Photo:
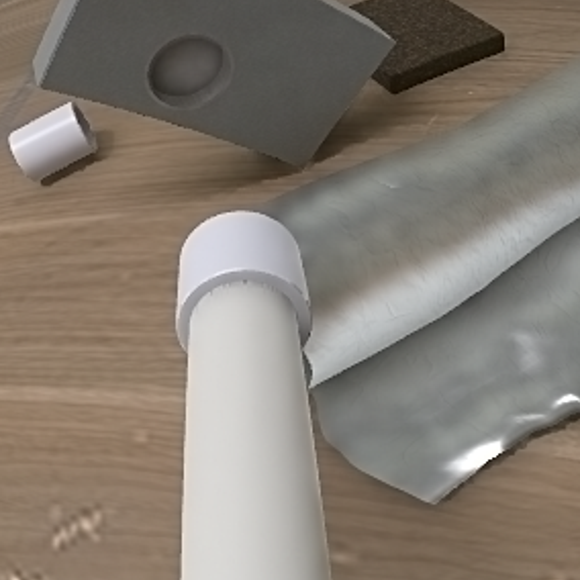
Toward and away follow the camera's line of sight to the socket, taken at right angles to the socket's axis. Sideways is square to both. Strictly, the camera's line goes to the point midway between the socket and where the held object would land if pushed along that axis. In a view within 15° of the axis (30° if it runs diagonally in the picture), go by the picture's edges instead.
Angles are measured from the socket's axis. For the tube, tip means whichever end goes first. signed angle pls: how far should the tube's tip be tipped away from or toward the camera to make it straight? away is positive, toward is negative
-15°
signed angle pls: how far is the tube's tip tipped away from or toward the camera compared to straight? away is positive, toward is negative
+15°
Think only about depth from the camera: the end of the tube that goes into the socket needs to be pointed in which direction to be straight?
Toward the camera
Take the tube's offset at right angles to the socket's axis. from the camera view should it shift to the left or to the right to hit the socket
to the right
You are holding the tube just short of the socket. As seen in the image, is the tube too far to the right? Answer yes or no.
No
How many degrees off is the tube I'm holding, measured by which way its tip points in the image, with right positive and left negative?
10°
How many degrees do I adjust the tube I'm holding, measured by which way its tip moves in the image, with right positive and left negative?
-10°
